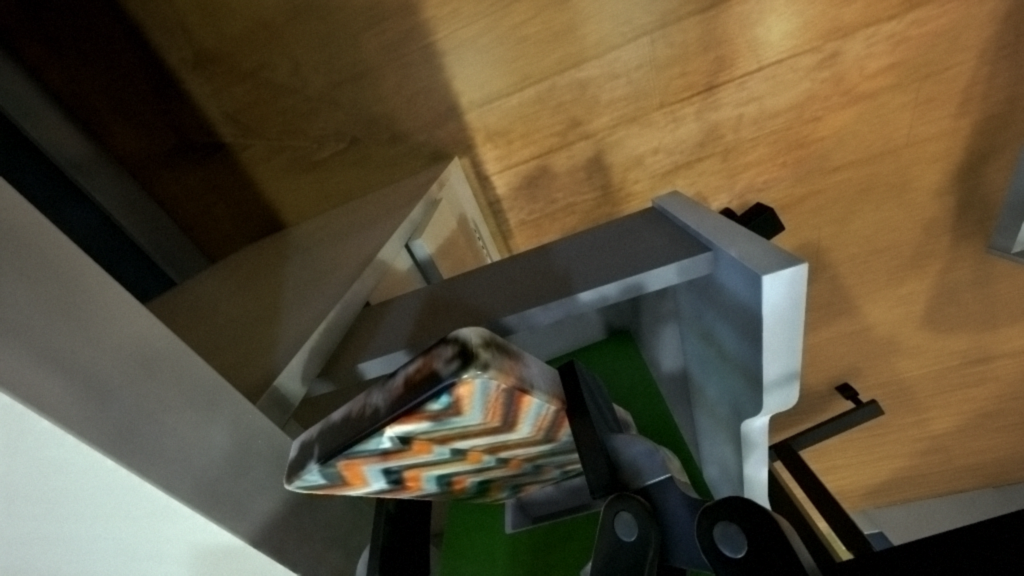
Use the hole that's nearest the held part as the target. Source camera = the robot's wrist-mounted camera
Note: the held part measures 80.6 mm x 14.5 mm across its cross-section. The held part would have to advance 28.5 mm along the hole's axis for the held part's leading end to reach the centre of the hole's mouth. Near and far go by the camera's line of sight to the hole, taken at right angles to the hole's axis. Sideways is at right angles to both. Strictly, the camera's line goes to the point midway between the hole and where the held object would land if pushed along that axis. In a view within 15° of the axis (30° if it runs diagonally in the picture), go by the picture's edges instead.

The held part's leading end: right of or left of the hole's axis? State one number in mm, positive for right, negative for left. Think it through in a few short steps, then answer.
Leading end at (562, 461), hole at (583, 493)
Gap along the axis ≈ 28.5 mm
Pushed straight in, it lands at (584, 490)
Its miss has a component of 2.9 px right
Scale that way ≈ 2.02 px/mm
Offset = 2.9 / 2.02 = 1.4 mm
Answer: 1.4
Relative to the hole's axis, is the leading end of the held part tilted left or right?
right
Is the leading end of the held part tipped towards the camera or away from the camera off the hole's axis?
away
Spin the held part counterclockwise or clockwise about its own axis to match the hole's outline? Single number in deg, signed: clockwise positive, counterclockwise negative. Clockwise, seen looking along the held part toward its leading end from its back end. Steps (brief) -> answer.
Across its leading end, its midline runs from (558, 445) to (567, 478)
Matched to the hole, that would run from (558, 445) to (567, 478)
So it's rolled about 0°
Answer: 0
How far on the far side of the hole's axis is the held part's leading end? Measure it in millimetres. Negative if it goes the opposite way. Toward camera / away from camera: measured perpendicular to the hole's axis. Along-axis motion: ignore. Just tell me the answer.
0.7
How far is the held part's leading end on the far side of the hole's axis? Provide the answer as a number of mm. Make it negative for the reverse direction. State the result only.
0.7
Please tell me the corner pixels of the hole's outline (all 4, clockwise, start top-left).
(511, 497), (658, 455), (672, 489), (511, 531)
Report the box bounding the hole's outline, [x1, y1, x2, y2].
[511, 455, 672, 531]
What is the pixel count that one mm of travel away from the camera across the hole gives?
2.0
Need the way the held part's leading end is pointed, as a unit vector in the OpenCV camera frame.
[0.60, 0.46, 0.65]
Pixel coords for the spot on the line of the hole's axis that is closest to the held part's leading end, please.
(561, 464)
